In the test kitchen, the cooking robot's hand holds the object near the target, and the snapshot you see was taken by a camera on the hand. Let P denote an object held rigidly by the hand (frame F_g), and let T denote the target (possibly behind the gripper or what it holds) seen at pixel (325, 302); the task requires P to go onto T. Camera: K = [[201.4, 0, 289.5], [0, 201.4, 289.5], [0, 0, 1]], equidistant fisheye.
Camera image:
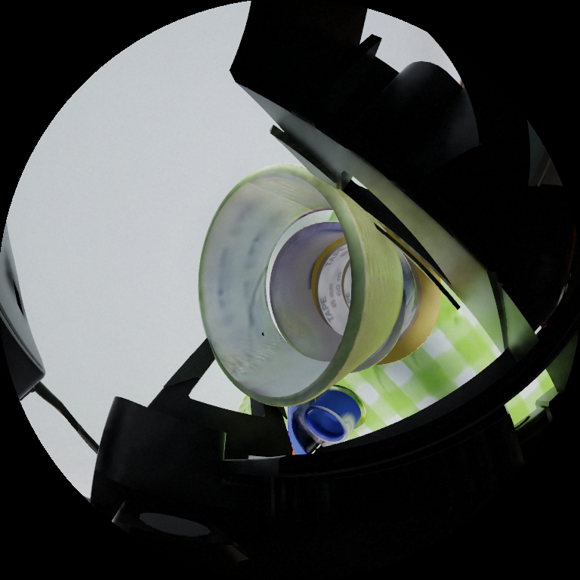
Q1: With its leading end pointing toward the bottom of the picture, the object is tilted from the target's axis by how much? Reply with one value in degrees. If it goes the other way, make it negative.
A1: 9
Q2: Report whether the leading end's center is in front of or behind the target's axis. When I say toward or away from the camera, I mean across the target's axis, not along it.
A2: in front
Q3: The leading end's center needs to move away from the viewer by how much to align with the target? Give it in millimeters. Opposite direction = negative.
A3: 3.4
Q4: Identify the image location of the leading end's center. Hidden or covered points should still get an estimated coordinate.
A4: [317, 285]
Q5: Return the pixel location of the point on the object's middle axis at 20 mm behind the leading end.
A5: [289, 285]
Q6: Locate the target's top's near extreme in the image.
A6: [402, 277]
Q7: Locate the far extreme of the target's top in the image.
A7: [273, 317]
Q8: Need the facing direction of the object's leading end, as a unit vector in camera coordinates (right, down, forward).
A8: [0.67, -0.01, 0.74]
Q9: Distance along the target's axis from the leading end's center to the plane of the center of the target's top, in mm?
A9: 7.1 mm
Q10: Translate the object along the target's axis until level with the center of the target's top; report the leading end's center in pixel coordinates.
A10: [324, 283]
